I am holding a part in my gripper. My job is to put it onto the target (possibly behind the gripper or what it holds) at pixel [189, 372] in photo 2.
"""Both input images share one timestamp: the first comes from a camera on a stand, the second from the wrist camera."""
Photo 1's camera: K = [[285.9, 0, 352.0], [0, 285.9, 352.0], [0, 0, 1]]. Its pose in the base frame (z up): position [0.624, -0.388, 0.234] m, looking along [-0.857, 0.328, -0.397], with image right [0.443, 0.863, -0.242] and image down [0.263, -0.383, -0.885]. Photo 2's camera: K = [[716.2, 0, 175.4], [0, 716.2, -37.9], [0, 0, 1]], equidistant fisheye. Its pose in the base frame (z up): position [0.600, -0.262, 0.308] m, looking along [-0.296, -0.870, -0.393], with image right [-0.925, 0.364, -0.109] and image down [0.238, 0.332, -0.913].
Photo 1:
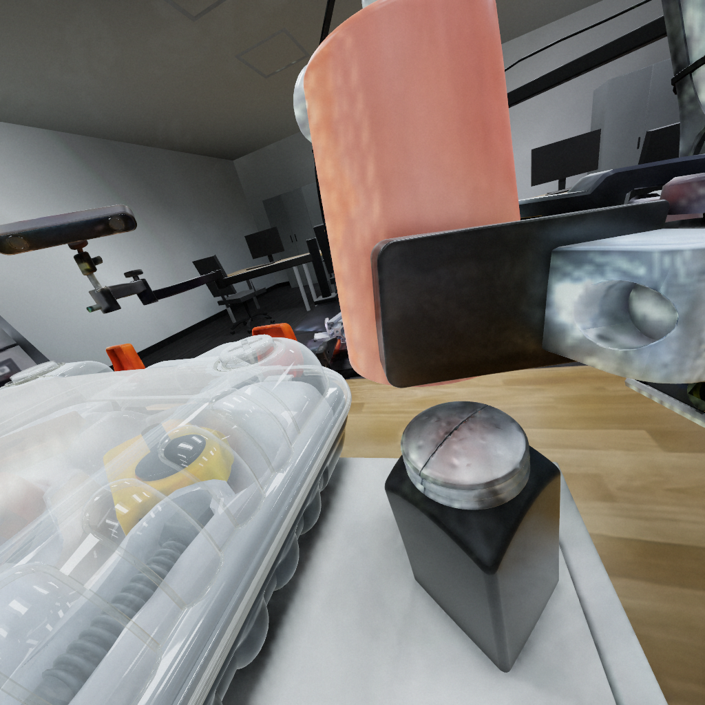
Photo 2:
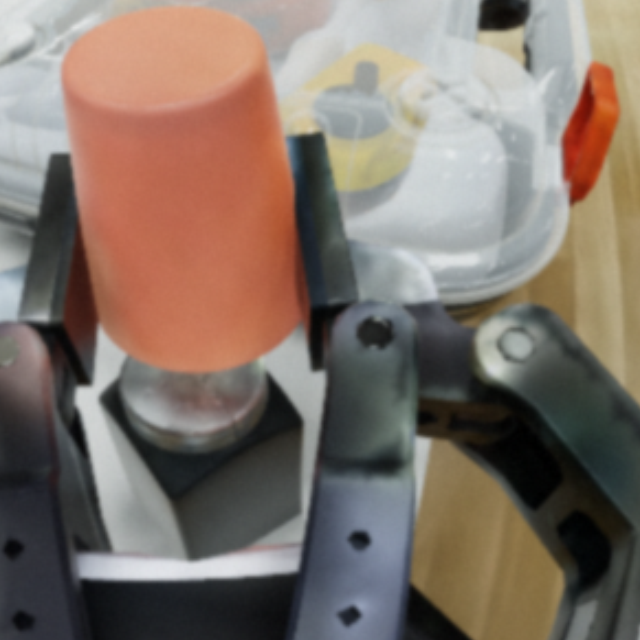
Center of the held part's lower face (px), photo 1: (432,339)
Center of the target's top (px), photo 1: (462,427)
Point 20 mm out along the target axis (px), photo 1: (455,358)
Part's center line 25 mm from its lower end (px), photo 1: (416,228)
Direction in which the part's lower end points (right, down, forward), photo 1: [0.25, 0.87, 0.42]
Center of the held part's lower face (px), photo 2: (201,287)
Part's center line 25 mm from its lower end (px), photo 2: (184,189)
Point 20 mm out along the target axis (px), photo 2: (179,314)
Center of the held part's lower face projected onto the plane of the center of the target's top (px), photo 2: (211,358)
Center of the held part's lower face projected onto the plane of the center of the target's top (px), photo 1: (444,419)
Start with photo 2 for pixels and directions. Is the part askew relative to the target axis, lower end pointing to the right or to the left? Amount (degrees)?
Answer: 1 degree right
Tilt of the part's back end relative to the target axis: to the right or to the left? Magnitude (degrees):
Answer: 1 degree left
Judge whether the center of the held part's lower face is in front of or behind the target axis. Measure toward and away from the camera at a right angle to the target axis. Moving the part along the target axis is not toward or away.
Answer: Behind
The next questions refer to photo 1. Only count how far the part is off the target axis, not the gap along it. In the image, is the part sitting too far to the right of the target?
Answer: No
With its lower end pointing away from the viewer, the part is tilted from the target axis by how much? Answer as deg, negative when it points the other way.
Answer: 1
